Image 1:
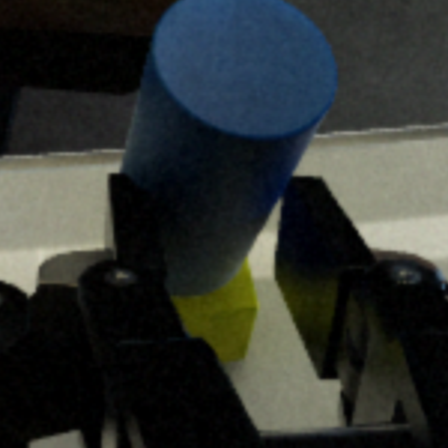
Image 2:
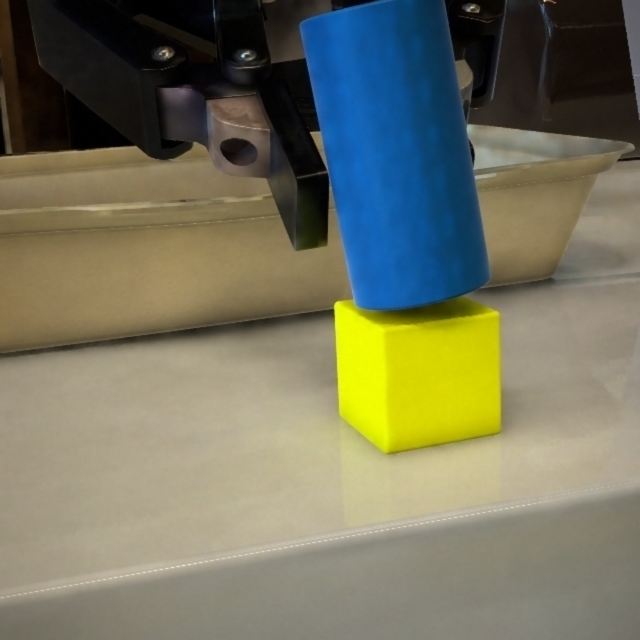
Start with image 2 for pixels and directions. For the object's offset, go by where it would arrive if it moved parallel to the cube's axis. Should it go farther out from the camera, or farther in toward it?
Farther out from the camera, 4 mm.
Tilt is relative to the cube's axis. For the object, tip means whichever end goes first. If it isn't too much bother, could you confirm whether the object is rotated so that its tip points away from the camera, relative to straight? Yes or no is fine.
No
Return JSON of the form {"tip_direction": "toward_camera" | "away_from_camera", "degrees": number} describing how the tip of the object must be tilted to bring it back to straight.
{"tip_direction": "away_from_camera", "degrees": 2}
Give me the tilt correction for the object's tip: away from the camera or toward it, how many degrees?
Away from the camera, 2°
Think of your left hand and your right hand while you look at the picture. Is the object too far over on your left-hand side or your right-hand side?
It's too far over on the right-hand side.
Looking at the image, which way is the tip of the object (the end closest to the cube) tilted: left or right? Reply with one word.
right
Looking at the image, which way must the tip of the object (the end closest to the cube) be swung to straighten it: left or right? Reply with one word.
left
